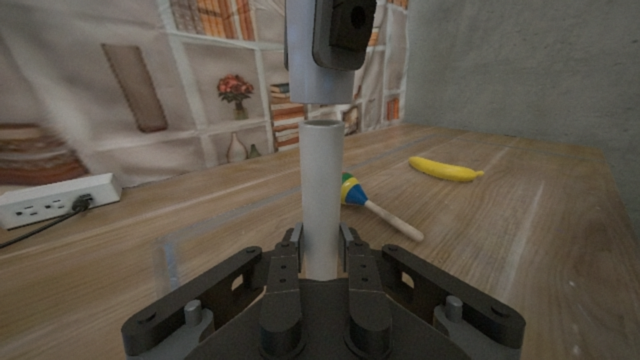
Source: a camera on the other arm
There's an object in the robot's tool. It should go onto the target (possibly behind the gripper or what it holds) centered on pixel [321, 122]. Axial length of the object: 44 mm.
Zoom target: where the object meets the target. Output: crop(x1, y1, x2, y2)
crop(250, 20, 360, 130)
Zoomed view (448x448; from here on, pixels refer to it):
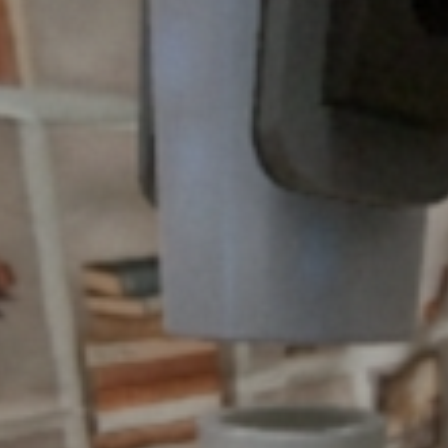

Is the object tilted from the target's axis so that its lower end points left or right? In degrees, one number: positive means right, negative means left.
-2

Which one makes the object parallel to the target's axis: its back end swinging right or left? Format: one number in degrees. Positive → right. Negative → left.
-2

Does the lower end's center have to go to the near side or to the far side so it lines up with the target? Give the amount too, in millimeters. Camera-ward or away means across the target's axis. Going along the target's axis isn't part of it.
Can't tell exactly from this view: somewhere between 2 mm to the near side and 12 mm to the far side. A closer look or another angle would help.

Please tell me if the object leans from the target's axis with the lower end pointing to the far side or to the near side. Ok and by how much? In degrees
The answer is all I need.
Near side, 1°

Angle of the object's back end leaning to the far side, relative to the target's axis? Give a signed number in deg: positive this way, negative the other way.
1
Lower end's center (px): (290, 335)
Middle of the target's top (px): (291, 416)
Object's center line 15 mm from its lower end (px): (292, 208)
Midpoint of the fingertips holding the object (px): (279, 151)
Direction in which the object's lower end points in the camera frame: [-0.02, 0.90, 0.43]
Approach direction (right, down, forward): [0.01, 0.90, 0.44]

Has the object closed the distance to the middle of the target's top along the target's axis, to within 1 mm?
No
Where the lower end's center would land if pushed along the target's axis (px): (290, 416)
